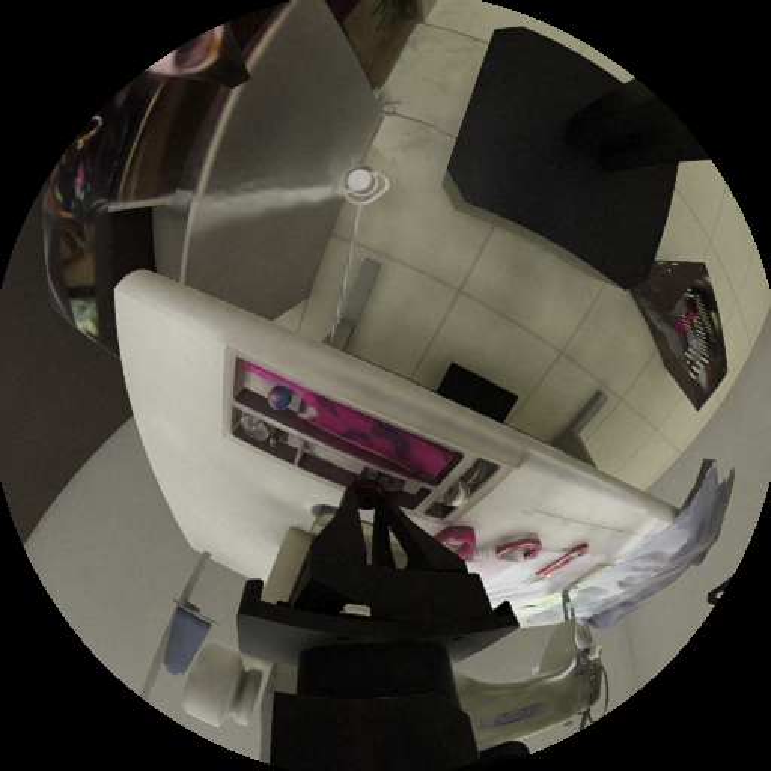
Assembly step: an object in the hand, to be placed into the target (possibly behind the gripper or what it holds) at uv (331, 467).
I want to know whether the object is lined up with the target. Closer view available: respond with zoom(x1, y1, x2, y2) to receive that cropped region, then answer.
zoom(230, 340, 500, 610)
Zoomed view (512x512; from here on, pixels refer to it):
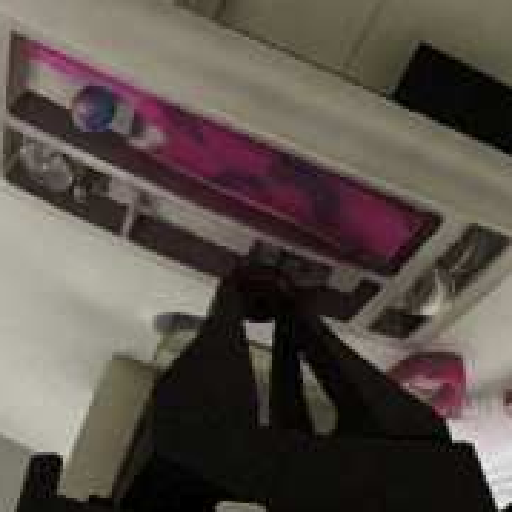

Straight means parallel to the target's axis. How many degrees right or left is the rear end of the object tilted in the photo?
7.9° right.

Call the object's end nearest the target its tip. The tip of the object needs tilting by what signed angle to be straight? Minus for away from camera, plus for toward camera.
+10.5°

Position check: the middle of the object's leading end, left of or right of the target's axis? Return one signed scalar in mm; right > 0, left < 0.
26.0
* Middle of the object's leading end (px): (259, 284)
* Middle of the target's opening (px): (191, 241)
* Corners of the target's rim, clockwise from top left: (139, 189), (265, 241), (237, 285), (125, 239)
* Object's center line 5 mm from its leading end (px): (259, 295)
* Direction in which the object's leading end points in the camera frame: [-0.05, -0.40, 0.92]
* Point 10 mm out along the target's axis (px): (183, 263)
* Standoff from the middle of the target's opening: 9.7 mm
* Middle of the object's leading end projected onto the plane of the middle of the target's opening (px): (264, 262)
